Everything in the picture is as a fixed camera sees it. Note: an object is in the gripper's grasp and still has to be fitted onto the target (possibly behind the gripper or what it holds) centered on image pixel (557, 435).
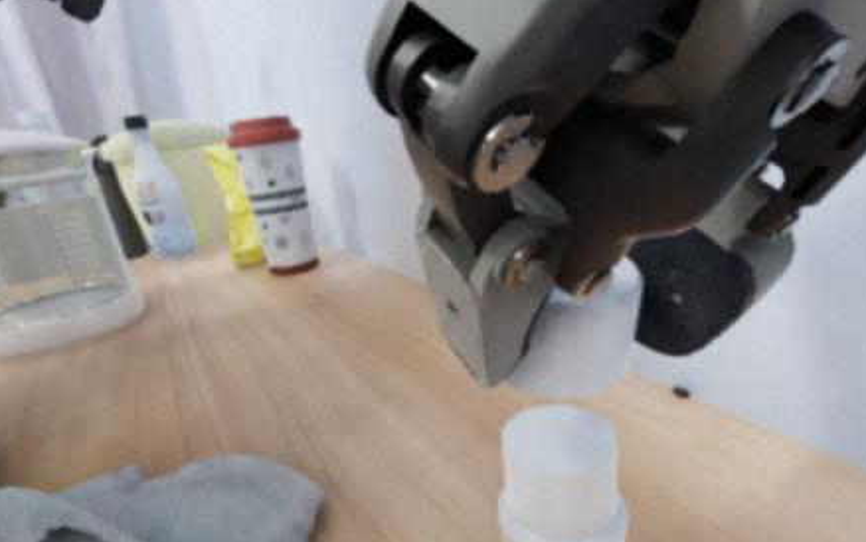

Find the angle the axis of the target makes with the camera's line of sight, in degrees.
54 degrees
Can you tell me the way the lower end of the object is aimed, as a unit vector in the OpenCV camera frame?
[0.06, 0.87, 0.49]
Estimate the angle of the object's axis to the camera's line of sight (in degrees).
56 degrees
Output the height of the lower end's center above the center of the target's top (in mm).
29.0 mm
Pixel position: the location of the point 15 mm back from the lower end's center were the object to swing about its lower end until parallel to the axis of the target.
[551, 297]
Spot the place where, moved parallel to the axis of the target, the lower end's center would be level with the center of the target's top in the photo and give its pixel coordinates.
[556, 445]
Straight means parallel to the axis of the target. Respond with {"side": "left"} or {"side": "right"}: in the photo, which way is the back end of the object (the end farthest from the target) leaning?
{"side": "right"}
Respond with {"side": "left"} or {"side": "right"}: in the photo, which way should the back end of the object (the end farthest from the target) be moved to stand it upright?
{"side": "left"}
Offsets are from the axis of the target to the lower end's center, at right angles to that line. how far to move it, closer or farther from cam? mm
farther, 4.3 mm
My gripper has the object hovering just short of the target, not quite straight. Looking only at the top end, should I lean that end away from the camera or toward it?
Away from the camera.
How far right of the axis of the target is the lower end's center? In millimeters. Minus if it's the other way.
-0.3
